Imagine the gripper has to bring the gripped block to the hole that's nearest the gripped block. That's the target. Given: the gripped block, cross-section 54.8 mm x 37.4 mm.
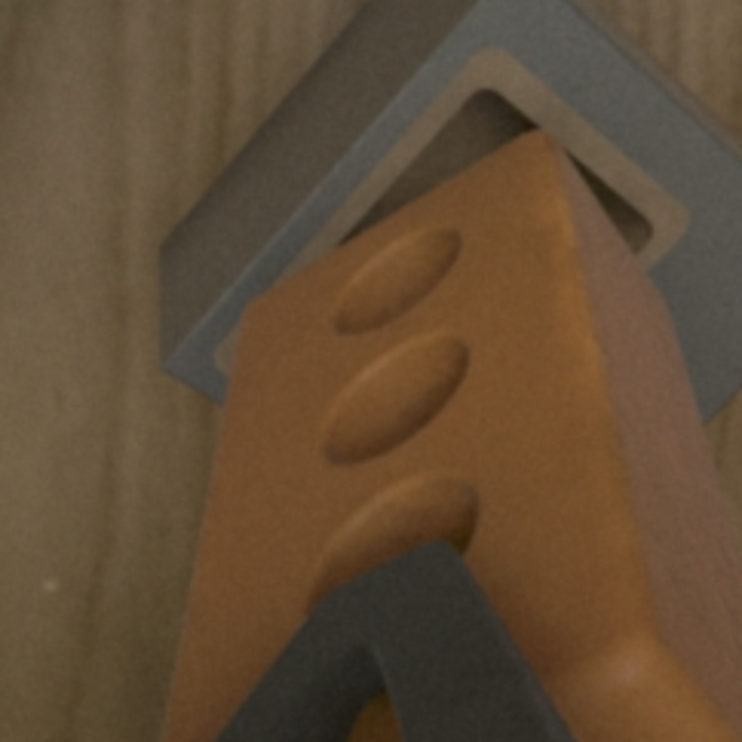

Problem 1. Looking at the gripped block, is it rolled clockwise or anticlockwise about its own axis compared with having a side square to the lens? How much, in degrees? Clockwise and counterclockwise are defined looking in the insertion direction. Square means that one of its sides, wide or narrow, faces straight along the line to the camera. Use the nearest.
anticlockwise, 31°
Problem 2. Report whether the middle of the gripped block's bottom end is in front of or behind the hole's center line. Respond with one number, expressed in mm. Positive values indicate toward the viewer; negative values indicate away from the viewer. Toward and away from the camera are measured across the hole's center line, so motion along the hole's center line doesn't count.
1
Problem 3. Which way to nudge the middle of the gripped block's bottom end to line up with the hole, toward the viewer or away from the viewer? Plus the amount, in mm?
away, 1 mm
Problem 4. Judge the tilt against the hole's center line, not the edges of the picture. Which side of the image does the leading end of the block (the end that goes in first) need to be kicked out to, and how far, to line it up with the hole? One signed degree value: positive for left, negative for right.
8°
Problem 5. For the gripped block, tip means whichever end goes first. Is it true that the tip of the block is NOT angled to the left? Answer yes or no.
yes
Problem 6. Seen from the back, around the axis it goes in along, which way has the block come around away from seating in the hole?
Clockwise
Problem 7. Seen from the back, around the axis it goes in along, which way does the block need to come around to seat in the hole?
Counterclockwise
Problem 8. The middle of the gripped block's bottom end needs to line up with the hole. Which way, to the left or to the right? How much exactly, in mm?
0 mm
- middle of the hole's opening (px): (455, 289)
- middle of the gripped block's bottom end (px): (457, 303)
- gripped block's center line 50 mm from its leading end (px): (468, 501)
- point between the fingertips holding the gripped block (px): (503, 698)
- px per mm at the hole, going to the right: 6.4
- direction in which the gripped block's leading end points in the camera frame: [-0.11, -0.57, 0.81]
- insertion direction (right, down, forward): [-0.24, -0.55, 0.80]
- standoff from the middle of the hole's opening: 6 mm
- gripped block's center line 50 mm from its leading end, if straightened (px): (523, 491)
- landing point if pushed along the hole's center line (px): (451, 286)
